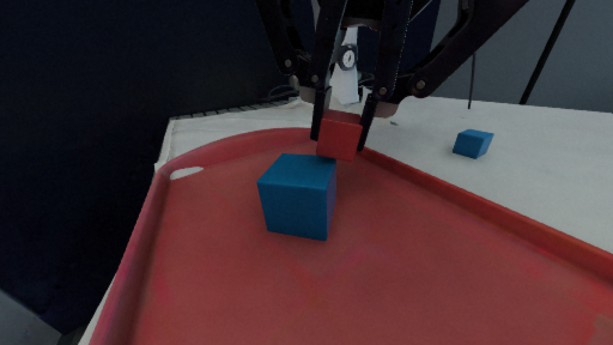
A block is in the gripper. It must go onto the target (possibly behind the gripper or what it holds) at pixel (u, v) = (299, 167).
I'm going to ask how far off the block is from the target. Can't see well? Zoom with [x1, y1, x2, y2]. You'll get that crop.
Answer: [200, 20, 450, 270]
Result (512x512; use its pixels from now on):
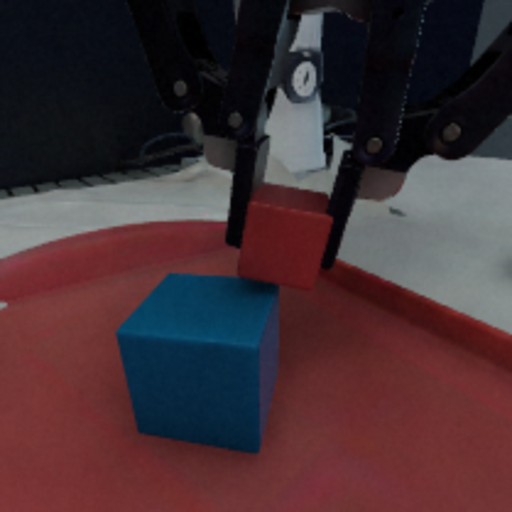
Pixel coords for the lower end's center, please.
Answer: (275, 268)
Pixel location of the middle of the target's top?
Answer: (204, 301)
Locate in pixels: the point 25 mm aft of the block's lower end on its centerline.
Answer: (289, 207)
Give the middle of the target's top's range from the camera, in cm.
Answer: 14.6 cm
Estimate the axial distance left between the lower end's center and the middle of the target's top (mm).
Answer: 4.7 mm
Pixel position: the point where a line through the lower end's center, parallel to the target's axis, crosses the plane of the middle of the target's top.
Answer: (275, 279)
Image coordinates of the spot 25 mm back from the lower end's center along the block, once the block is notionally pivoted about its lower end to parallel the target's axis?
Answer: (276, 206)
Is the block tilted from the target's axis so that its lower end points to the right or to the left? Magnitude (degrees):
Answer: Left, 11 degrees
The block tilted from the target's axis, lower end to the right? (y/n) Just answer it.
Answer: No
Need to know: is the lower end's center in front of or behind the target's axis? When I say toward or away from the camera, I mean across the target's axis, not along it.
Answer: Behind
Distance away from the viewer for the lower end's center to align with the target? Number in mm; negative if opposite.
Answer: -17.4
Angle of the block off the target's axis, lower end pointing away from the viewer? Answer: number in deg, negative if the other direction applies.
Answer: 4
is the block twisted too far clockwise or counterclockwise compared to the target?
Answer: counterclockwise
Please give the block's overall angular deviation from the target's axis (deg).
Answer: 11 degrees
